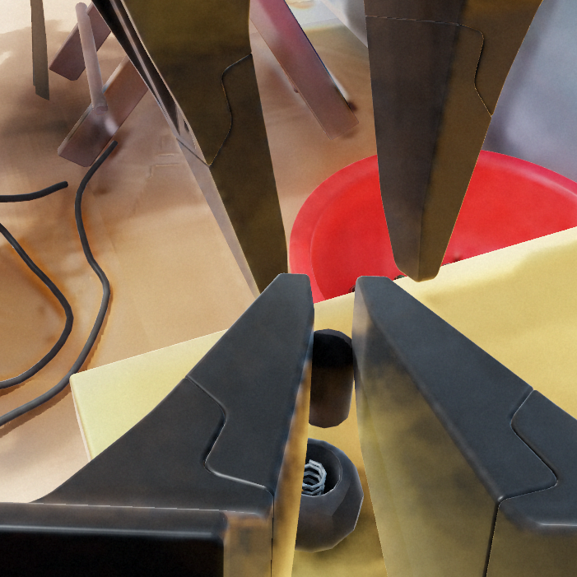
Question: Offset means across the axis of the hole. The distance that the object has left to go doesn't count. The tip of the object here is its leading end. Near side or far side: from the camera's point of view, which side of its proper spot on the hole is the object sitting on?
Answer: Near side
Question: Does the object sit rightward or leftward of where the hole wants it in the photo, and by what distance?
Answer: Rightward, 0.8 mm
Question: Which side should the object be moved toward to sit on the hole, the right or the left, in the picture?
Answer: left
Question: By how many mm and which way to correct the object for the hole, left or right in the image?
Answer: 0.8 mm left
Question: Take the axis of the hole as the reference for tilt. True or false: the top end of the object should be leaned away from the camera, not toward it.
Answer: False
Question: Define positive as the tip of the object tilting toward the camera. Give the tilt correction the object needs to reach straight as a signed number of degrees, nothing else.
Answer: -3.5
